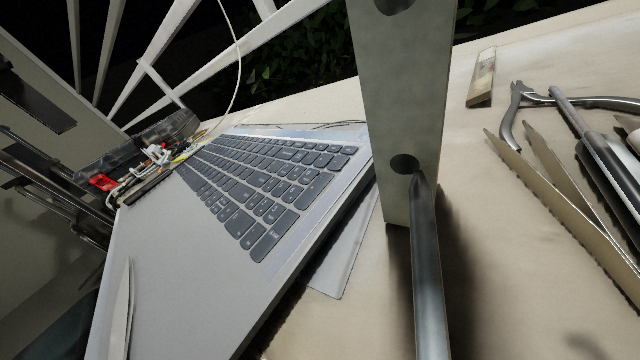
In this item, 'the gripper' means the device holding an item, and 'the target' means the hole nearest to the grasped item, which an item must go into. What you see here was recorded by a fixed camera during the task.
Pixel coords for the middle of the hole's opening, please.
(404, 165)

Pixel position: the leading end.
(418, 169)

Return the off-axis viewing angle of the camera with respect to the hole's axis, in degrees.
42.9

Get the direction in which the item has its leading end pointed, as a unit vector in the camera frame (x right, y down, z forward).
[0.15, -0.89, 0.44]

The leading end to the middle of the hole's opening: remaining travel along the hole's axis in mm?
1 mm

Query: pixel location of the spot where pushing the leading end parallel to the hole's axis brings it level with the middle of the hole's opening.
(418, 167)

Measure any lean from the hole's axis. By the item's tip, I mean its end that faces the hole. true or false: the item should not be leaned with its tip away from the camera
false

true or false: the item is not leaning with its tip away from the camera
true

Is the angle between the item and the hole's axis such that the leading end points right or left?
Left

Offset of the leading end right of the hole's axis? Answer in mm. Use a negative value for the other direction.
+5

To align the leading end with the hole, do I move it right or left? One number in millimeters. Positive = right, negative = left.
-5
